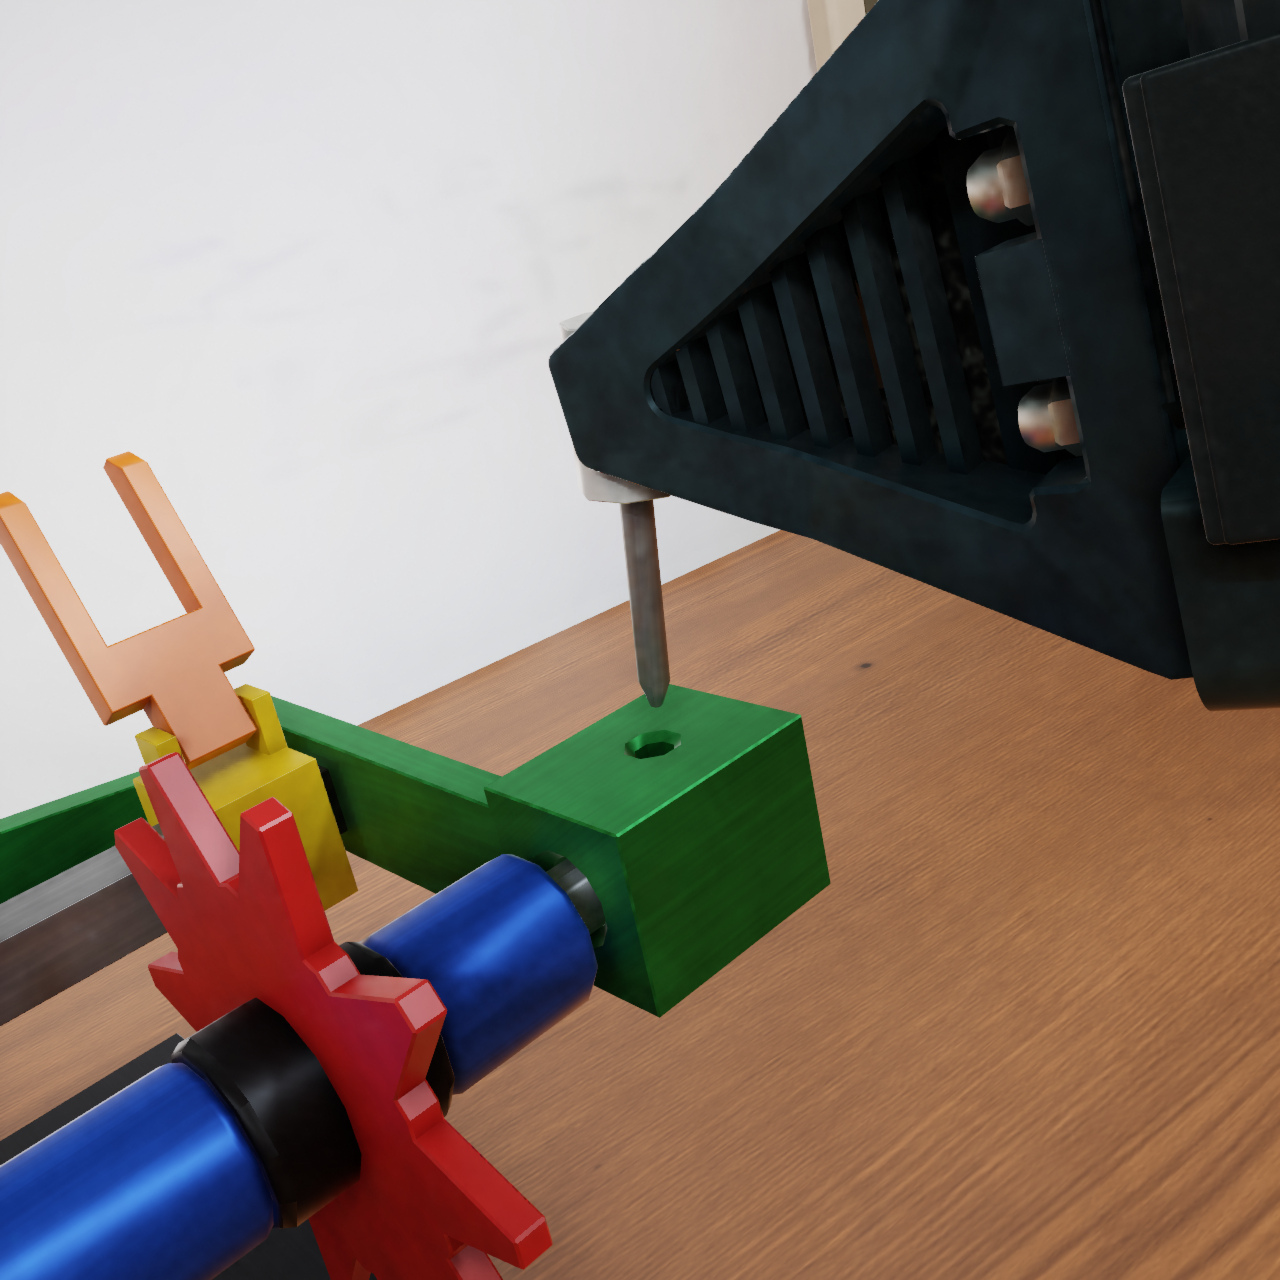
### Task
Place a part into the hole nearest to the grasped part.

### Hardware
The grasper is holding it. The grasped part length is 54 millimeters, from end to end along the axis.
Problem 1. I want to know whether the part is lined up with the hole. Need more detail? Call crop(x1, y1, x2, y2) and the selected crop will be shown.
crop(440, 430, 810, 800)
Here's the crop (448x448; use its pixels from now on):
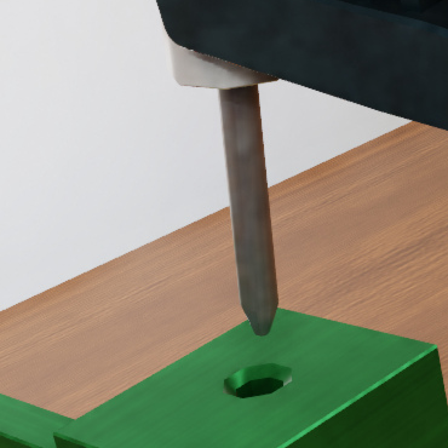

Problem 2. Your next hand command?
Swing the part's upper end 5.9° left, pivoting on its leading end. Shift the part 1.7 mm left and 2.4 mm towards the camera. Then guide it straight in.
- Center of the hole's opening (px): (257, 380)
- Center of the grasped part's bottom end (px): (262, 334)
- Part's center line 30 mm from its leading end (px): (237, 86)
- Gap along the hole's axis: 4.5 mm
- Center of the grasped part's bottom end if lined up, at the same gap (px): (249, 345)
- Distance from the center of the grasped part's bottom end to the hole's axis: 2.9 mm
